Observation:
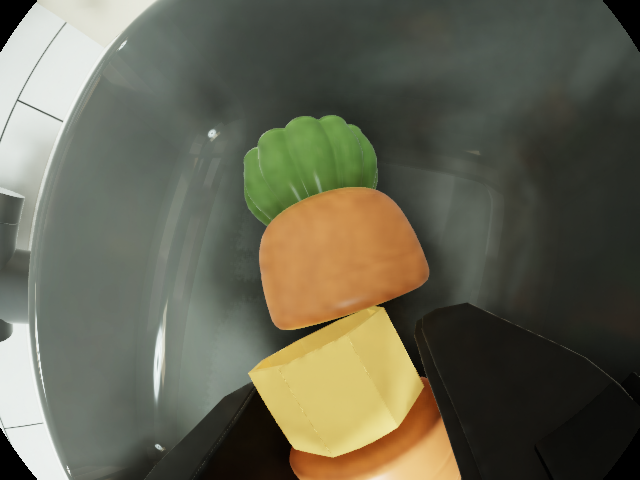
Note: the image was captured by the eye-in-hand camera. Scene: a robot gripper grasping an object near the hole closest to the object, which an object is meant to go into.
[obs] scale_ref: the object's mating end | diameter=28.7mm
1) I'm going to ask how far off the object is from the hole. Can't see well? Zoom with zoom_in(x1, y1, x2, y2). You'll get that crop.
zoom_in(100, 110, 470, 480)
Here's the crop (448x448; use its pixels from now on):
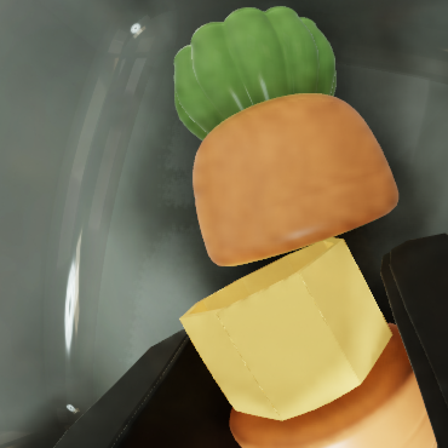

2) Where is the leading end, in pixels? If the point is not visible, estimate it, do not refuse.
(261, 276)

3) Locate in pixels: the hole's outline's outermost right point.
(383, 212)

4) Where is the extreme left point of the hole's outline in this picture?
(229, 264)

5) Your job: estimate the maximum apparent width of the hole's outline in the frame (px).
167

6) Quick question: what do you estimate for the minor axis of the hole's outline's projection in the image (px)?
7

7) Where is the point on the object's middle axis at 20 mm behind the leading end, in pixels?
(313, 368)

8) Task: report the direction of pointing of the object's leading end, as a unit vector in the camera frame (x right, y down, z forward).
[-0.46, -0.86, 0.22]

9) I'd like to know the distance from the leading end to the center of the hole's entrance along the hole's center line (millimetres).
3

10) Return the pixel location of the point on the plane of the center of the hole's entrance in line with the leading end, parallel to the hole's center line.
(255, 258)

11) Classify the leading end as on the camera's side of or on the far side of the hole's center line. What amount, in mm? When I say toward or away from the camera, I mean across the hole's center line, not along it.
Can't tell exactly from this view: probably between 6 mm to the camera's side and 5 mm to the far side. A closer look or another angle would help.

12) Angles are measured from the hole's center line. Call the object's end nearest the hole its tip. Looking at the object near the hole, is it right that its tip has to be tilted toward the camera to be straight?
No

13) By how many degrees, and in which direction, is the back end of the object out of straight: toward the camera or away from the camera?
2°, away from the camera

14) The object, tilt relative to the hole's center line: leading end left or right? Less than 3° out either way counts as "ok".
left

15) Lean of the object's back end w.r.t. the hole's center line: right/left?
right
